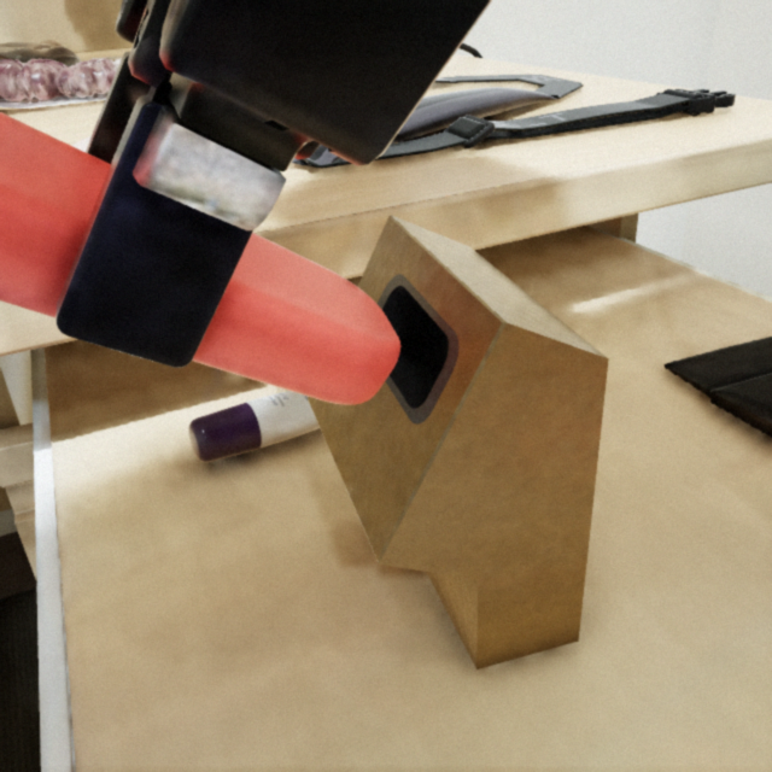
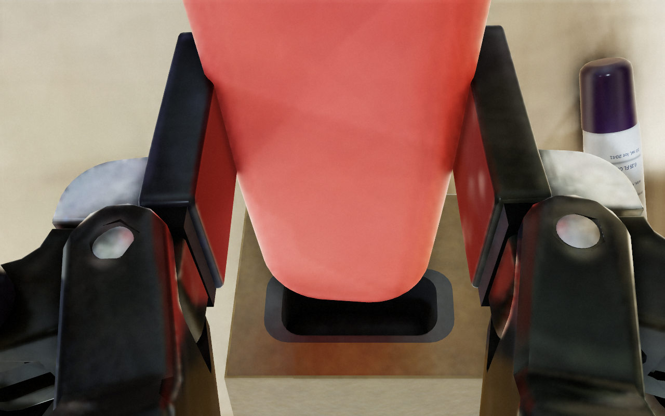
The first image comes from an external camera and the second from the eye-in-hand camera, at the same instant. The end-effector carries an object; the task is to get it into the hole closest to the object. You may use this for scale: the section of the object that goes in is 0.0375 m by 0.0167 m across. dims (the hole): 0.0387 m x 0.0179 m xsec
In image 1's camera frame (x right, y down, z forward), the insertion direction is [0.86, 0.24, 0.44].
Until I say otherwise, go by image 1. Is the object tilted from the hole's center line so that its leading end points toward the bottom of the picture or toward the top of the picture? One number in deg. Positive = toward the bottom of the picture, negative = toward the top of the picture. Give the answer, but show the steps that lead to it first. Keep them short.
Leading end at [378, 352]
50 mm back along its center line: [164, 266]
If it were straight, that would be at [154, 283]
The difference has a component of 19.8 px toward the top of the picture
At about 5.27 px/mm, that's 19.8 / 5.27 = 3.8 mm
Its back end leans asin(3.8 / 50) = 4° that way, so its leading end points toward the bottom of the picture
Answer: 4

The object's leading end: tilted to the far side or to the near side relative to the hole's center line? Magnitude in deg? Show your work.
If it were straight, the object would be seen about 65° from end-on
It's seen about 60° from end-on
Its back end leans 65 - 60 = 5° to the near side, so its leading end points to the far side
Answer: Far side, 5°

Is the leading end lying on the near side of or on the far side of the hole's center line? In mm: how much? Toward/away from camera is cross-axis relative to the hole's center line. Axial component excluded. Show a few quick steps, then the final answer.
Image 1: leading end at [378, 352], hole at [405, 342]
Image 2: leading end at [348, 277], hole at [360, 303]
Let g be the gap along the axis, d the offset away from image 1's camera, and s the offset downward in image 1
s ≈ 3.9 mm
In image 1 it looks 5.0 mm out along the axis: 0.89 g + 0.45 d - 0.01 s = 5.0
In image 2 it looks -3.5 mm across the axis (right is positive): 0.91 d - 0.42 s = -3.5
Solving: g = 6.7 mm, d = -2.0 mm
Answer: Near side, 2.0 mm

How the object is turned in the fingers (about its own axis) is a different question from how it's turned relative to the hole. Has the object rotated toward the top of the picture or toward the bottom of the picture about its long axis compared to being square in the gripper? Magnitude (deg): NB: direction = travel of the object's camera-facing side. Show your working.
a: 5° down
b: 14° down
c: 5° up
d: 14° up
Across its leading end, its midline runs from [362, 376] to [396, 326]
Square in the fingers, that would run from [363, 378] to [394, 324]
So it's rolled about 5° toward the bottom of the picture
Answer: a

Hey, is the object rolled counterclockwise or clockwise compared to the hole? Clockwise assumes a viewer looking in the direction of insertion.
Clockwise

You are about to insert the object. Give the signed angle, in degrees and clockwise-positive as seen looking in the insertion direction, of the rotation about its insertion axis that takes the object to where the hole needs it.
-6°

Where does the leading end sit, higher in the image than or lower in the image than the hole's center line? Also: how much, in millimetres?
Lower, 3.9 mm
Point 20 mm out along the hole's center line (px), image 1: [327, 317]
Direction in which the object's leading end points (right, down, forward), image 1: [0.80, 0.30, 0.52]
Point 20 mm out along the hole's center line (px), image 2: [364, 253]
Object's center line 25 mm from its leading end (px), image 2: [345, 216]
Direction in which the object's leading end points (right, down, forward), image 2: [0.04, 0.61, 0.79]
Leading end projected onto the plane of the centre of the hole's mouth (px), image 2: [347, 293]
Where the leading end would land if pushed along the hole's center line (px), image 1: [404, 359]

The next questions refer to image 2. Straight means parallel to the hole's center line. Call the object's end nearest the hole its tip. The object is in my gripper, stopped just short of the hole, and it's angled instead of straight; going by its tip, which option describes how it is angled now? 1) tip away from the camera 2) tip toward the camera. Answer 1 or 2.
1

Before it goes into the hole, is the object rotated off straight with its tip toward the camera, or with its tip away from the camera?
It's rotated with its tip away from the camera.

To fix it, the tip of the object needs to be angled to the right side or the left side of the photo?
It needs to be angled to the left side.
